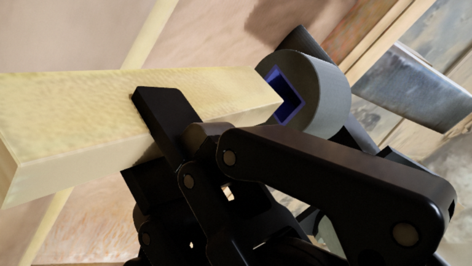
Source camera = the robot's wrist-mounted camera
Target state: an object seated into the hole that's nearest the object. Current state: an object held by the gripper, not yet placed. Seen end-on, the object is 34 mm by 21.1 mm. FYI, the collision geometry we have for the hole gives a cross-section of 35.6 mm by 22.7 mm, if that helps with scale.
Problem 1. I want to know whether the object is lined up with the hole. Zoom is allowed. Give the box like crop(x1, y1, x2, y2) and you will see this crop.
crop(110, 0, 360, 250)
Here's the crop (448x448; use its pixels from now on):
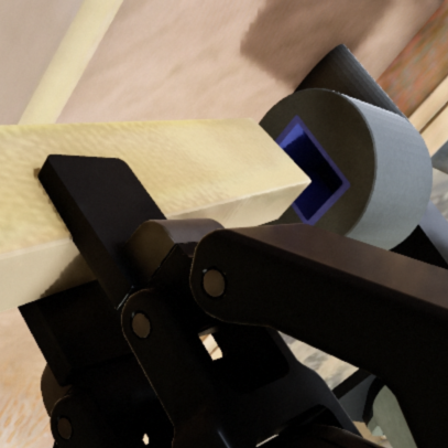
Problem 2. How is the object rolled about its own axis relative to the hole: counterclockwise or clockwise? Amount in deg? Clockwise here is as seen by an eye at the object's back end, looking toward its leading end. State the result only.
0 deg
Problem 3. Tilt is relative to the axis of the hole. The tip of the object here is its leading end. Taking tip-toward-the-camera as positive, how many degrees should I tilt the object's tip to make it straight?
14 degrees
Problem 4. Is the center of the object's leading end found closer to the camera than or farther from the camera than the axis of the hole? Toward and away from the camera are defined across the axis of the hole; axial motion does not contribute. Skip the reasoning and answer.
closer
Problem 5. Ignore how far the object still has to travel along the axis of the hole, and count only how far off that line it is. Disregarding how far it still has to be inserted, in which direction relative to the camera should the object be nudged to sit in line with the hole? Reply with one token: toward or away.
away
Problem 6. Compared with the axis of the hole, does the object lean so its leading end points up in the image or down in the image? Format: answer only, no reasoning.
up
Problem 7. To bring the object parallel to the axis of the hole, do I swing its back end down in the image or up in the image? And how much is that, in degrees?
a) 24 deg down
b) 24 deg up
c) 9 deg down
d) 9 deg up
d
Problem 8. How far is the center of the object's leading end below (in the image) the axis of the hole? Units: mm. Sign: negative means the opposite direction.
+1.5
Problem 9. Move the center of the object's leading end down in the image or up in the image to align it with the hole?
up
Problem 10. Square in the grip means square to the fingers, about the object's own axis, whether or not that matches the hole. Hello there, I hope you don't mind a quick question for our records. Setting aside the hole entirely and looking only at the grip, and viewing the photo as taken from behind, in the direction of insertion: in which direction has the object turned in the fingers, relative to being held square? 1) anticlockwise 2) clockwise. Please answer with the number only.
2
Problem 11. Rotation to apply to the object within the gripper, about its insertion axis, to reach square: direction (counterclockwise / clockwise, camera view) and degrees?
counterclockwise, 2°
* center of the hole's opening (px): (302, 171)
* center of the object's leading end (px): (264, 168)
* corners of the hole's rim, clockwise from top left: (297, 122), (343, 182), (307, 221), (265, 161)
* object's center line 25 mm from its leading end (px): (230, 174)
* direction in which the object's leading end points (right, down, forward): [0.53, -0.18, 0.83]
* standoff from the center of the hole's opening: 29.2 mm
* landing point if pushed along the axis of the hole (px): (310, 176)
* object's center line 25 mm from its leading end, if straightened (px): (218, 160)
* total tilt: 17 deg
